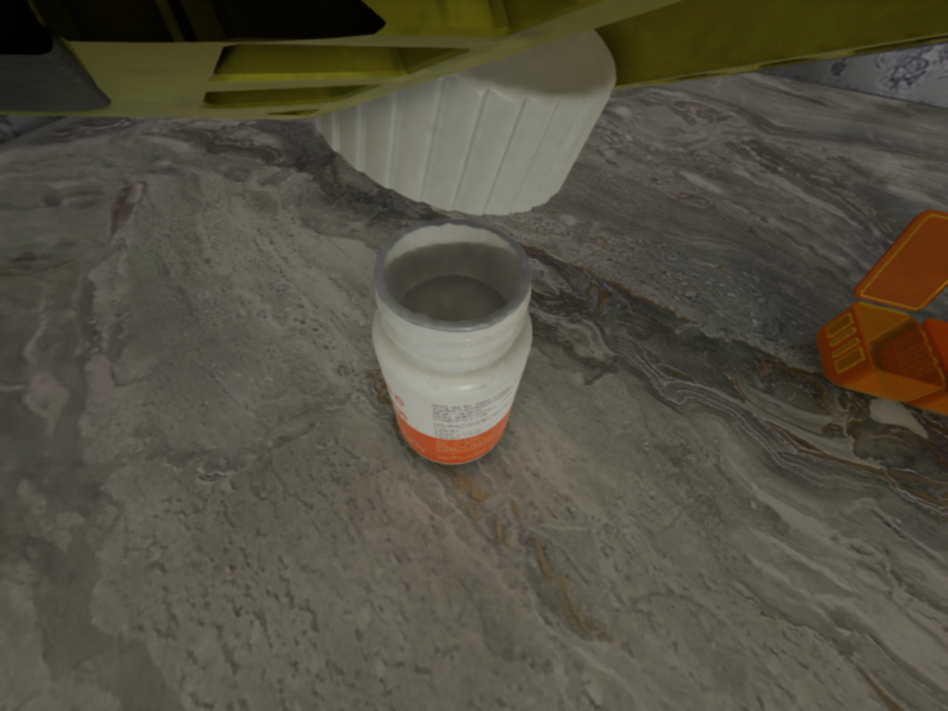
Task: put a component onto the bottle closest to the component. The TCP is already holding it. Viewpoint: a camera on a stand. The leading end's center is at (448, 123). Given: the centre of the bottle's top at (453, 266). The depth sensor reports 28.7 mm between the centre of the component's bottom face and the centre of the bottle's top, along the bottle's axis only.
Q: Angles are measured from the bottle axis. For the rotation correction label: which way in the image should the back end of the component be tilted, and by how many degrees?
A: Left, 13°

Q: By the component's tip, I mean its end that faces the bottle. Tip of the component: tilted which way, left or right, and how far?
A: 13° to the left

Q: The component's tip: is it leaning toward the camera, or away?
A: away

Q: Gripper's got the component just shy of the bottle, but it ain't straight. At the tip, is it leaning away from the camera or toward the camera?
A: Away

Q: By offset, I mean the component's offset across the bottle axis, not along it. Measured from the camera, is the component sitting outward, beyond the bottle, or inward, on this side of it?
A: Outward

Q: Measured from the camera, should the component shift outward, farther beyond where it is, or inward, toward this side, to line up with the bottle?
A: Inward
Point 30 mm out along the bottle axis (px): (454, 119)
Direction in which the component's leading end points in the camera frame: [-0.28, 0.47, 0.83]
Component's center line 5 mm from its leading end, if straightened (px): (448, 86)
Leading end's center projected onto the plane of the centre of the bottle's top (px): (449, 261)
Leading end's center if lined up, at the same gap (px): (454, 128)
